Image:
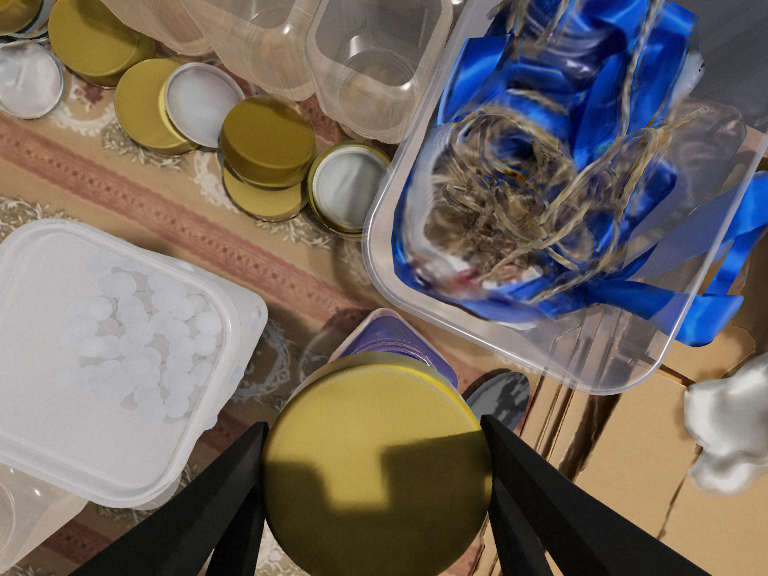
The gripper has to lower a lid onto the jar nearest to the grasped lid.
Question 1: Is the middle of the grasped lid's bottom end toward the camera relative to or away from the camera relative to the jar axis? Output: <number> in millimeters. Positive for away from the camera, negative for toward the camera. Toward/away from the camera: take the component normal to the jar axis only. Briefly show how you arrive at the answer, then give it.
Leading end at [376, 452], jar at [390, 400]
Gap along the axis ≈ 78.3 mm
Pushed straight on, it lands at [375, 379]
Its miss has a component of 22.3 px toward the camera
Scale that way ≈ 2.07 px/mm
Offset = 22.3 / 2.07 = 10.8 mm
So: -10.8

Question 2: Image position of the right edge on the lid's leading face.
[477, 443]

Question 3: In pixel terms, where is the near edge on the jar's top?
[385, 346]

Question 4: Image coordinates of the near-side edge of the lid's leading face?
[367, 351]

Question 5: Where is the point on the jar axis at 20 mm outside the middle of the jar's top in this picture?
[392, 414]

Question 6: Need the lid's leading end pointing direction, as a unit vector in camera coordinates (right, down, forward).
[-0.02, -0.04, 1.00]

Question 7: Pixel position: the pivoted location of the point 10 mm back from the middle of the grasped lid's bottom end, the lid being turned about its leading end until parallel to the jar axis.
[376, 469]
